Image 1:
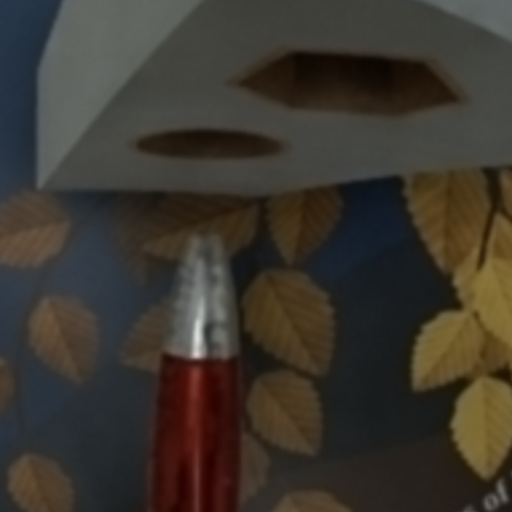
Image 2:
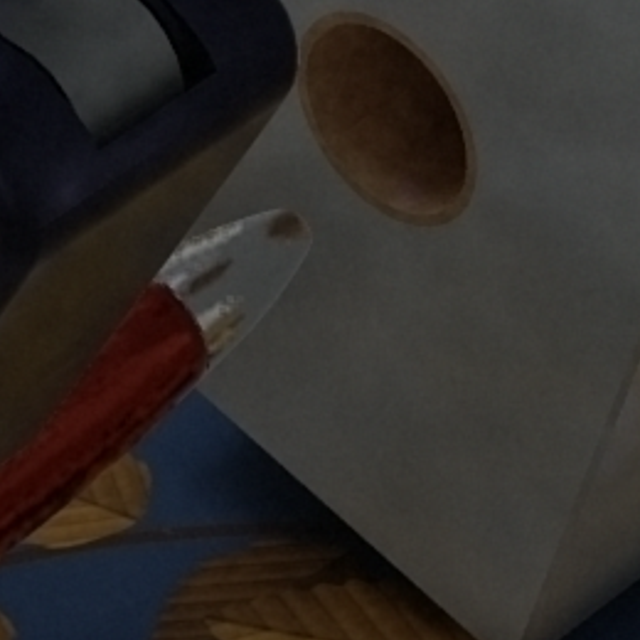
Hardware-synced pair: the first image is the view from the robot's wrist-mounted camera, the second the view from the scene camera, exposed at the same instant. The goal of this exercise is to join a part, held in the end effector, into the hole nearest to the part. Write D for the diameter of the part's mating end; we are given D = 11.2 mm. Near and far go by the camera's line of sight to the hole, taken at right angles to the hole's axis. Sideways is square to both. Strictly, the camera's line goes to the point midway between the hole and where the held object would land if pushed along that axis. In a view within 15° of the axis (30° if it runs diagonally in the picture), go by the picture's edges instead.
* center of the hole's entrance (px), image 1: (209, 145)
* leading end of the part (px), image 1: (205, 233)
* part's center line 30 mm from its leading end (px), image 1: (195, 457)
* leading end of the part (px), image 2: (296, 227)
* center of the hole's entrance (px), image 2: (385, 119)
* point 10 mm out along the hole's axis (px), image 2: (300, 177)
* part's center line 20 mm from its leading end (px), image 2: (118, 361)
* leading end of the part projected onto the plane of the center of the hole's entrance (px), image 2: (385, 166)
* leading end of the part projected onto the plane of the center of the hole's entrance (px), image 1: (206, 153)
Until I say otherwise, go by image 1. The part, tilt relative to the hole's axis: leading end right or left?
right
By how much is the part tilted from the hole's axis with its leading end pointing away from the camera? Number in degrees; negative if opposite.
-5
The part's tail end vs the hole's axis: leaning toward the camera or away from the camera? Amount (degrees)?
away, 5°
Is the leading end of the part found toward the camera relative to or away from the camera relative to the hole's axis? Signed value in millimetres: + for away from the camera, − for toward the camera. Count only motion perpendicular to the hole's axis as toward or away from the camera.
4.6
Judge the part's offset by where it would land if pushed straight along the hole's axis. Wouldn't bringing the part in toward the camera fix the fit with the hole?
Yes
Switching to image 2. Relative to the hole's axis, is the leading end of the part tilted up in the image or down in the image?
up
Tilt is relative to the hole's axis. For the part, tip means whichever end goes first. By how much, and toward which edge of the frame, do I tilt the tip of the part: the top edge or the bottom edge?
2° toward the bottom edge
